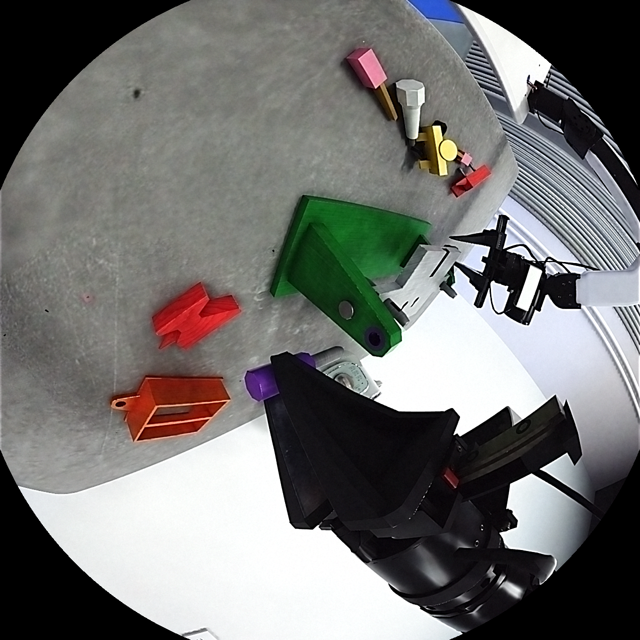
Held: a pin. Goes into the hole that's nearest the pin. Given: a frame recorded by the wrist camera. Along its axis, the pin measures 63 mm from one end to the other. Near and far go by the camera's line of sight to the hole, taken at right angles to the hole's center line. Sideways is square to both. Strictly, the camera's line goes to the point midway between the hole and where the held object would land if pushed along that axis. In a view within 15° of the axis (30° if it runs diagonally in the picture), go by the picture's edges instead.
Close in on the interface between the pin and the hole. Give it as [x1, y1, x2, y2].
[280, 280, 390, 390]
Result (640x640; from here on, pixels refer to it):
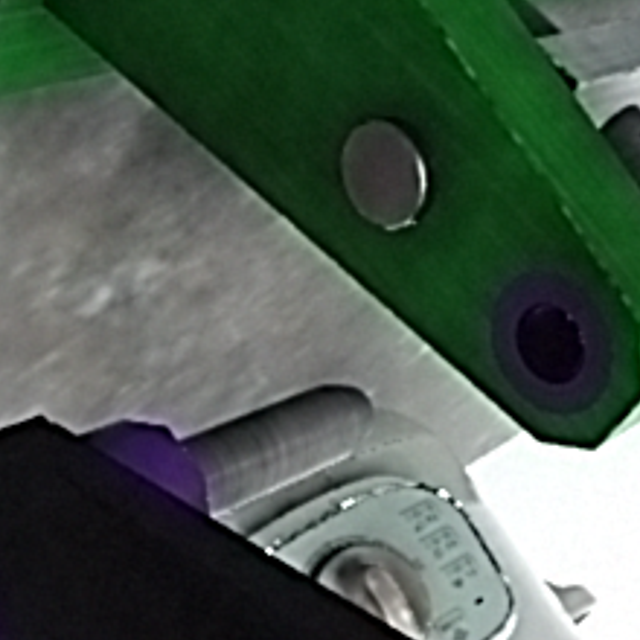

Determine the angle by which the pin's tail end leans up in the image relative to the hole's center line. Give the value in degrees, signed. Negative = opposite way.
1

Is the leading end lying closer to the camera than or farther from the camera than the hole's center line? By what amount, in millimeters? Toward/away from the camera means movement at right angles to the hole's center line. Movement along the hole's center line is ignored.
farther, 2 mm

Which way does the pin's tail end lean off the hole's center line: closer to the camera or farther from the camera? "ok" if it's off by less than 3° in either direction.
closer
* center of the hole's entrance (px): [550, 343]
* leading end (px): [354, 411]
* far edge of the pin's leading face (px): [333, 421]
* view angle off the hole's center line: 41°
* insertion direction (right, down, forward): [0.74, -0.23, 0.63]
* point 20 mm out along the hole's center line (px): [444, 396]
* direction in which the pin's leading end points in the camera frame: [0.68, -0.17, 0.71]
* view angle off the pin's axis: 42°
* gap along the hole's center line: 31 mm
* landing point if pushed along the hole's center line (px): [531, 328]
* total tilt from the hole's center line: 7°
